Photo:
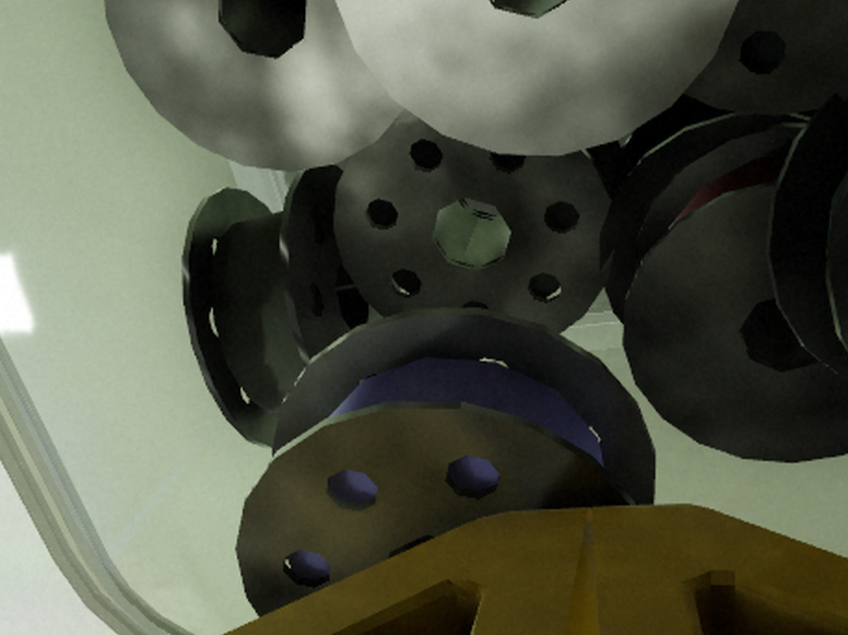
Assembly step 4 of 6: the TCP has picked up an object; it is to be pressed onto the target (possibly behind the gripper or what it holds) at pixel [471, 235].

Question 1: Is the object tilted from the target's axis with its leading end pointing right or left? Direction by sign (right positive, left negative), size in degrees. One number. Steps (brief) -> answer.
Leading end at [460, 472]
10 mm back along its center line: [437, 596]
If it were straight, that would be at [421, 596]
The difference has a component of 14.6 px right
At about 20.42 px/mm, that's 14.6 / 20.42 = 0.7 mm
Its tail end leans asin(0.7 / 10) = 4° that way, so its leading end points left
Answer: -4

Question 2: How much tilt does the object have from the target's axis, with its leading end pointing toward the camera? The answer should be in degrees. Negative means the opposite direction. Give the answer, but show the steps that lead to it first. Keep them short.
Leading end at [460, 472]
10 mm back along its center line: [437, 596]
If it were straight, that would be at [421, 596]
The difference has a component of 4.8 px toward the camera
At about 14.35 px/mm, that's 4.8 / 14.35 = 0.3 mm
Its tail end leans asin(0.3 / 10) = 2° that way, so its leading end points away from the camera
Answer: -2

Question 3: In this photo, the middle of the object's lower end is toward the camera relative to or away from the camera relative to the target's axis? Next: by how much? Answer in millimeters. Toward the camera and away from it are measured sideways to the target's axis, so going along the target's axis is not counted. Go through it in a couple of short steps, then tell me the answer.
Leading end at [460, 472], target at [471, 235]
Gap along the axis ≈ 29.7 mm
Pushed straight on, it lands at [540, 220]
Its miss has a component of 36.9 px toward the camera
Scale that way ≈ 12.4 px/mm
Offset = 36.9 / 12.4 = 3.0 mm
Answer: toward, 3.0 mm
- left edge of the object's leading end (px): [277, 417]
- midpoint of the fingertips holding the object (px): [601, 586]
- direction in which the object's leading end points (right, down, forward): [0.18, -0.63, 0.76]
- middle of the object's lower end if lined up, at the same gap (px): [373, 485]
